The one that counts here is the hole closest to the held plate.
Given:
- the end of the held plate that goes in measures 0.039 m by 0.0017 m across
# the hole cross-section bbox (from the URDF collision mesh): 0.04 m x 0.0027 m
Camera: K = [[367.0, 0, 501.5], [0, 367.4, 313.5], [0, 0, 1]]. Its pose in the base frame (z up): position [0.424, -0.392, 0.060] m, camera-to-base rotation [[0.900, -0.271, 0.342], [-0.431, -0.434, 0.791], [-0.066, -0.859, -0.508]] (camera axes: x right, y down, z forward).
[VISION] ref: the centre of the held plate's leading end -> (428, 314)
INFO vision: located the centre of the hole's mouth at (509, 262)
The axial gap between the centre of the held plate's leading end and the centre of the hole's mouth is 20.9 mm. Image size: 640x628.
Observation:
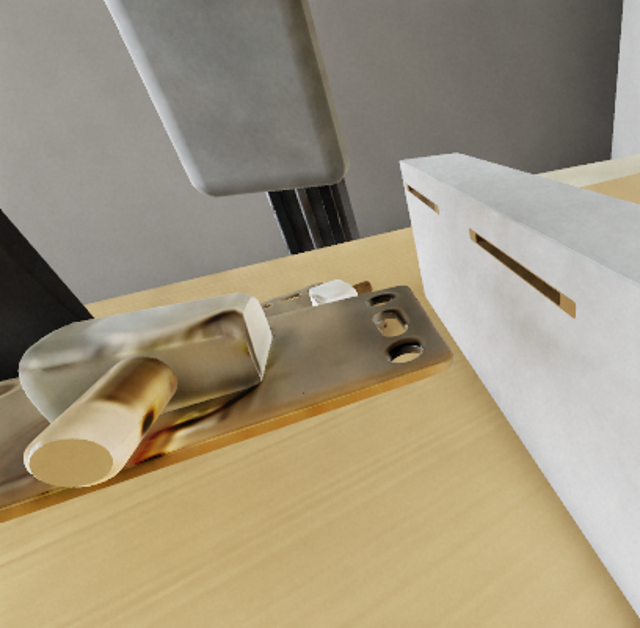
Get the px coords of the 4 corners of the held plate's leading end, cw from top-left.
(407, 283), (461, 354), (462, 364), (408, 290)
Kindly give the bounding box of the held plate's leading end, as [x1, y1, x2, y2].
[407, 283, 462, 364]
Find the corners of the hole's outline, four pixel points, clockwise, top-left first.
(475, 232), (560, 293), (560, 306), (476, 242)
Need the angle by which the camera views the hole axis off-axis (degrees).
67
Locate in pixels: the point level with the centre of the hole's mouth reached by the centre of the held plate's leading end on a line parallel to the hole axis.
(524, 288)
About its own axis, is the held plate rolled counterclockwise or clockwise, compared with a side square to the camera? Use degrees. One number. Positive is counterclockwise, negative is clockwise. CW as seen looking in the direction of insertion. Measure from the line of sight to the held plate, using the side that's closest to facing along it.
-24
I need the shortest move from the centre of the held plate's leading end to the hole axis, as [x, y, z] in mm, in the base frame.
[0.0, 6.4, 3.5]
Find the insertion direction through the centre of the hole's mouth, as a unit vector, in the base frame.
[1.00, 0.00, 0.00]
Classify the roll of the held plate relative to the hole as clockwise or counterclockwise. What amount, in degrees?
6° counterclockwise
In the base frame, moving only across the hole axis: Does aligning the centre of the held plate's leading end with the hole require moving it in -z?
no
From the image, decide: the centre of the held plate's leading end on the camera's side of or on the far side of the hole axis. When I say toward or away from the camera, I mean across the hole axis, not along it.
camera's side
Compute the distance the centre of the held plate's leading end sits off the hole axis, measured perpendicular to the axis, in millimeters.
7.3
